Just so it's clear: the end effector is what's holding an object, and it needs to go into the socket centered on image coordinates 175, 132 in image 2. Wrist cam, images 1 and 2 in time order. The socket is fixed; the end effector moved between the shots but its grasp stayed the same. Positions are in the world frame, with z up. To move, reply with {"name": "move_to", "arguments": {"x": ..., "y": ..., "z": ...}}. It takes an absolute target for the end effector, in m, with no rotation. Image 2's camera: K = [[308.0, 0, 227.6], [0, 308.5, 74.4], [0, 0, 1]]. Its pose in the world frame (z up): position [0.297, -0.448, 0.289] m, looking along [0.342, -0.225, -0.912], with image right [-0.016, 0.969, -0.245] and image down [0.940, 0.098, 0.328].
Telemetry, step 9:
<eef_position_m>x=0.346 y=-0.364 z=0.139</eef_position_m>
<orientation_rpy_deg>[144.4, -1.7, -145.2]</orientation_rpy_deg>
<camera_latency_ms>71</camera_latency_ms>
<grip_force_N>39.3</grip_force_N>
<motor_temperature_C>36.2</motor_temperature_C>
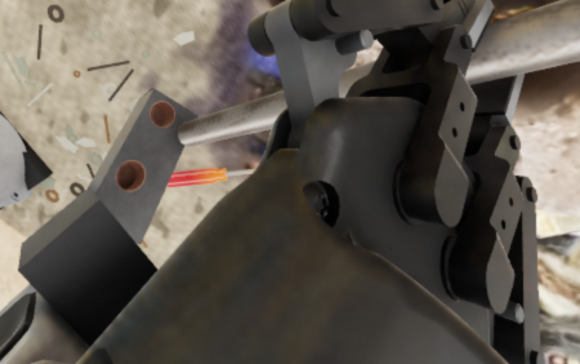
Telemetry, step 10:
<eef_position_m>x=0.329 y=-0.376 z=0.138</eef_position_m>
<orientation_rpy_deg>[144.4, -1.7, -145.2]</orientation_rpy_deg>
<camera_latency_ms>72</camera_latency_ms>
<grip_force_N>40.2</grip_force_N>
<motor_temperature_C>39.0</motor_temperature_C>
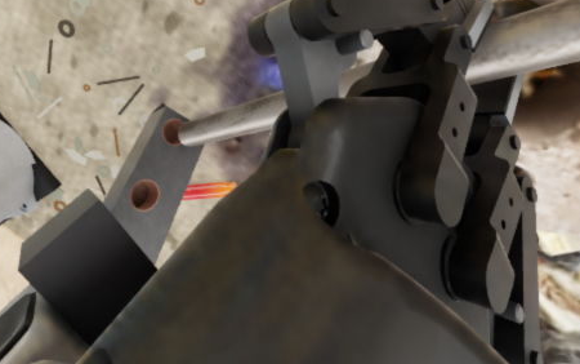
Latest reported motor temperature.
39.0 C

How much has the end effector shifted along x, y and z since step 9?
x=-0.017 y=-0.012 z=-0.001

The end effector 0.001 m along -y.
{"name": "move_to", "arguments": {"x": 0.329, "y": -0.377, "z": 0.138}}
